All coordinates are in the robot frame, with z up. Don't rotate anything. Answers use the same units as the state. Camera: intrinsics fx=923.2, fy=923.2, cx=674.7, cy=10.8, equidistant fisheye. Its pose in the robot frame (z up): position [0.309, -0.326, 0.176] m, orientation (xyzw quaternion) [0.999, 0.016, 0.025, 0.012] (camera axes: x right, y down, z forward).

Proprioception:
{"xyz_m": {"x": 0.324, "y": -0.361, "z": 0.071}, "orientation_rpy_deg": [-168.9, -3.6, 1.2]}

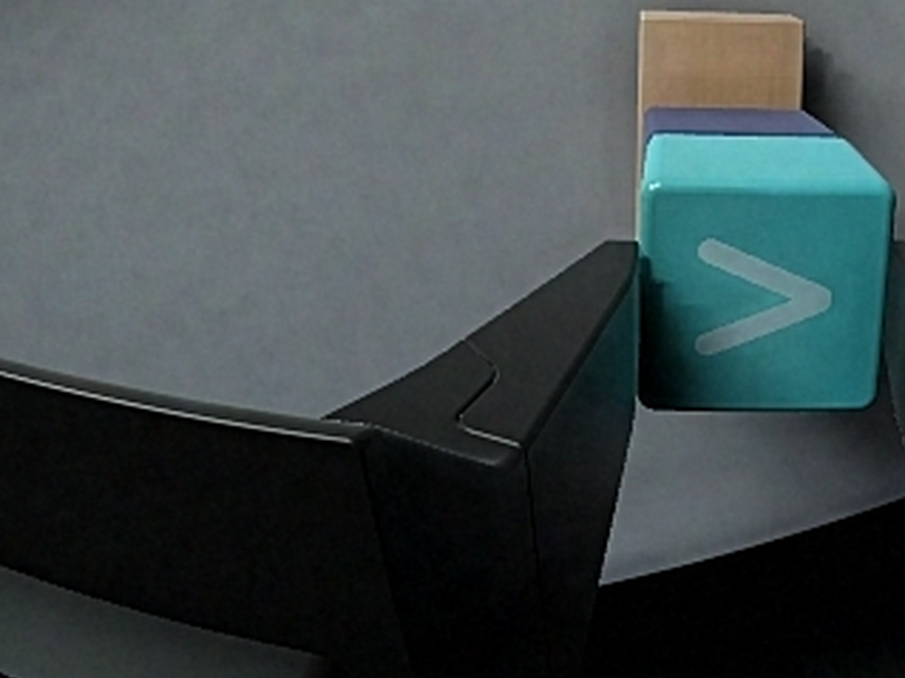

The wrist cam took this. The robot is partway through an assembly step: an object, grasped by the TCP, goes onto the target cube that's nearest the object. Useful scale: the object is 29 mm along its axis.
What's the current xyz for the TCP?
{"x": 0.324, "y": -0.361, "z": 0.071}
